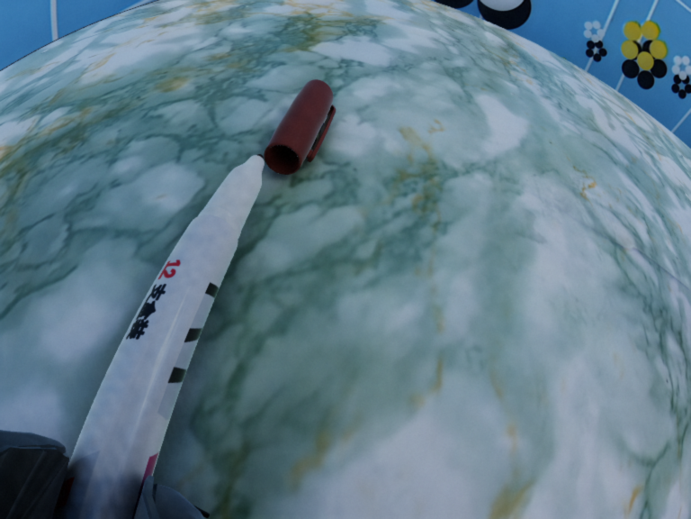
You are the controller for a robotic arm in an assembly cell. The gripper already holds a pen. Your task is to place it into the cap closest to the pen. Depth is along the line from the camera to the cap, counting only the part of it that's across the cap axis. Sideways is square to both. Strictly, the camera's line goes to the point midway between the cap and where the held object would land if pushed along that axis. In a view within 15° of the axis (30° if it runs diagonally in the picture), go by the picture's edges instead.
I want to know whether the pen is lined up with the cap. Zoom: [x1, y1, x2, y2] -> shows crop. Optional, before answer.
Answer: [190, 110, 330, 250]
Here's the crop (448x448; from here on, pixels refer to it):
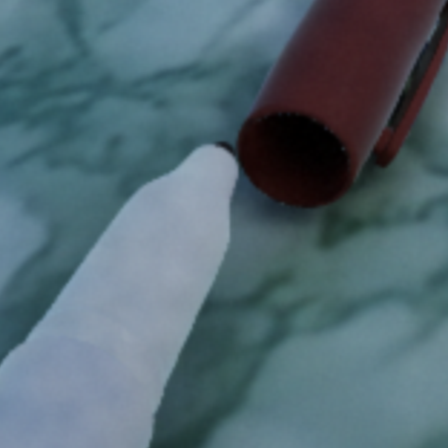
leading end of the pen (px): (226, 147)
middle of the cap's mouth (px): (294, 160)
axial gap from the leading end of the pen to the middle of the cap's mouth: 3.1 mm
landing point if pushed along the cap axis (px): (239, 126)
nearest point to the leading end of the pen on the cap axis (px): (283, 182)

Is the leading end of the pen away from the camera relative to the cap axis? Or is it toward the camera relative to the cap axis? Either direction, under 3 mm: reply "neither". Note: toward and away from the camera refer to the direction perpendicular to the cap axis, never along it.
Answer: neither

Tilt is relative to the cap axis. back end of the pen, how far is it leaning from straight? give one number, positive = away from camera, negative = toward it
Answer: -10°

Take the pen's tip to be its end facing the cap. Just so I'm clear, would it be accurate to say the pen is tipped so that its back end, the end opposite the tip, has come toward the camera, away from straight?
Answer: Yes
